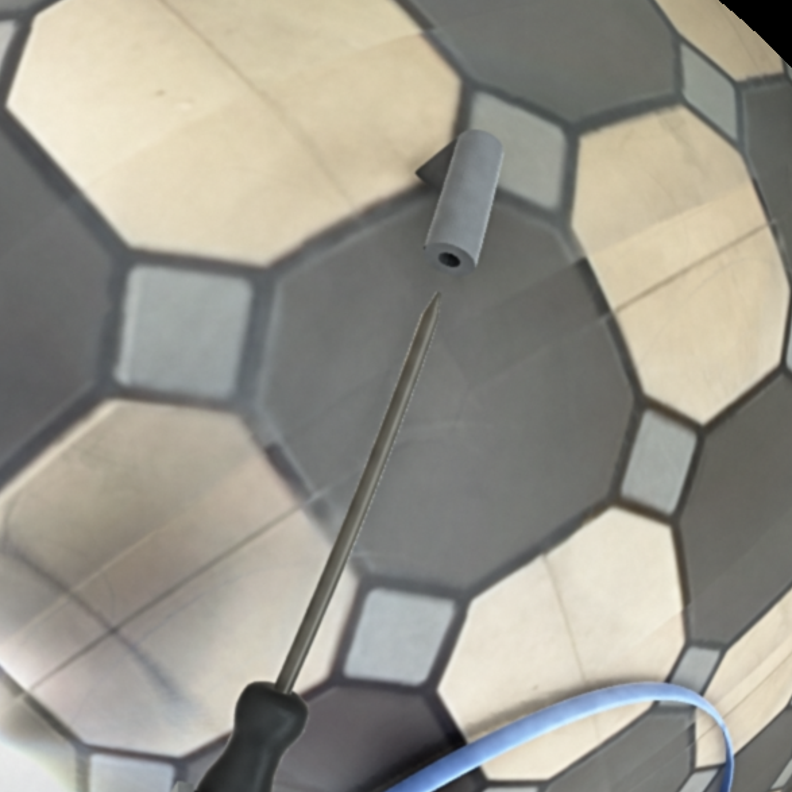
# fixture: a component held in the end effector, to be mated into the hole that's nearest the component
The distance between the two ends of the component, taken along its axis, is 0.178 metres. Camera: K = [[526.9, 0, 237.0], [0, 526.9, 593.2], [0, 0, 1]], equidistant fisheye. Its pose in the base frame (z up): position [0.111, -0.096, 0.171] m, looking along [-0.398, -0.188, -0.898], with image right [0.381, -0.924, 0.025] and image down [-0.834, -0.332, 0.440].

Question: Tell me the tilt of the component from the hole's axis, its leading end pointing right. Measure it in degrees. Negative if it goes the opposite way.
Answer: 1
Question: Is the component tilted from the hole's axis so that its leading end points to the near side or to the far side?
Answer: near side
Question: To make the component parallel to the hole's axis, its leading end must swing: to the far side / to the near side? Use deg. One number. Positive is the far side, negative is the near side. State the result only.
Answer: 2
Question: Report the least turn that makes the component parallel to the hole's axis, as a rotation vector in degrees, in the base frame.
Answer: [0, 2, 1]
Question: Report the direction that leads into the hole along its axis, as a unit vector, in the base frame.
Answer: [0.95, 0.00, -0.32]
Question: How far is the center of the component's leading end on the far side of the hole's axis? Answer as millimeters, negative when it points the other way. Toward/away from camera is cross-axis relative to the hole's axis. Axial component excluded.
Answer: 5.2
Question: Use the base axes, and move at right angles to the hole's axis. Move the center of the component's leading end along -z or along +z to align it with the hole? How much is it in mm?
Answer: +z, 4.6 mm
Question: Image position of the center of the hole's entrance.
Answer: (449,259)
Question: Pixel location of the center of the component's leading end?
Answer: (438,293)
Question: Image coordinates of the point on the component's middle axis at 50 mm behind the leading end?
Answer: (373,470)
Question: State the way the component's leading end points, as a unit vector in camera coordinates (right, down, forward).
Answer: [0.37, -0.92, -0.12]
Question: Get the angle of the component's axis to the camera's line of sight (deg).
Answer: 59 degrees
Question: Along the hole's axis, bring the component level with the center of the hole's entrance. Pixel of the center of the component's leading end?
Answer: (445,270)
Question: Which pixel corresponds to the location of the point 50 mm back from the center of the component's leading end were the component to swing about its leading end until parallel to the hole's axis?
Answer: (379,471)
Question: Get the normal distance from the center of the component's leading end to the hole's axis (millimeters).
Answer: 5.2 mm
